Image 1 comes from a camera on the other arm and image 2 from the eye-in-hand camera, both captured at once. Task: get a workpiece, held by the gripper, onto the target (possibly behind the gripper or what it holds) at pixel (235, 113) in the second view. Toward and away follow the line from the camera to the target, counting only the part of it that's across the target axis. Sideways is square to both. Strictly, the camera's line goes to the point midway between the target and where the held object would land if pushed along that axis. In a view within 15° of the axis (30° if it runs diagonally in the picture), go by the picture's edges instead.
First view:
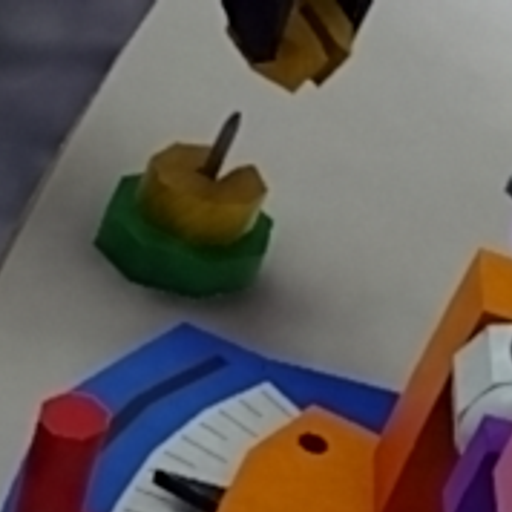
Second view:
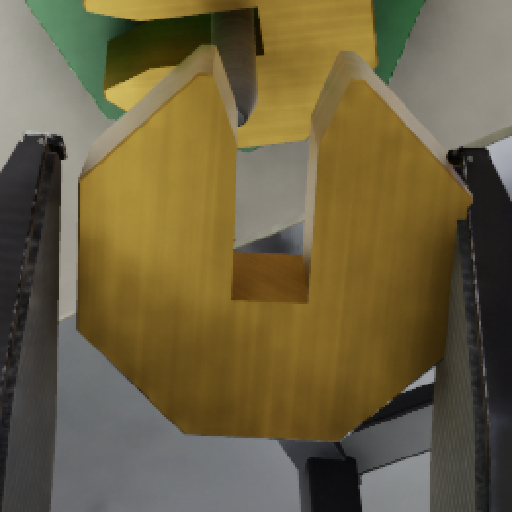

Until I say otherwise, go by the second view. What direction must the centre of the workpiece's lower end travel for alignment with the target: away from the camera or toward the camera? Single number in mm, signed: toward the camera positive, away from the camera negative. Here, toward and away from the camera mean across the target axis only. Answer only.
-2.5

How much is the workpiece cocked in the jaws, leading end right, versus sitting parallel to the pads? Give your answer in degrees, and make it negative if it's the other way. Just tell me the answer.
-1

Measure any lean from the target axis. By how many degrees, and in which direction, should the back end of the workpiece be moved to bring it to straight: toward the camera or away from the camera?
19°, away from the camera

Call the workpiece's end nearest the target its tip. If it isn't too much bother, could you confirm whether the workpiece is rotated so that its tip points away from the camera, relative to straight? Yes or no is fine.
Yes
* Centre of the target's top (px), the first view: (236, 115)
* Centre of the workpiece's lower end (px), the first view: (274, 45)
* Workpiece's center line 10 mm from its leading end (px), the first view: (299, 19)
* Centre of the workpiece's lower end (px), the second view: (268, 219)
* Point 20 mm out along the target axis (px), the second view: (238, 219)
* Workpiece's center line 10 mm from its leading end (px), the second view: (270, 254)
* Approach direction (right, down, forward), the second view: [0.00, -0.59, 0.81]
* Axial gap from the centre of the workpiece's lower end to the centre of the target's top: 23.5 mm
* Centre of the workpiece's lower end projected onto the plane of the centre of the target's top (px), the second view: (261, 94)
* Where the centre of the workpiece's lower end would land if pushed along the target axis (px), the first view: (236, 121)
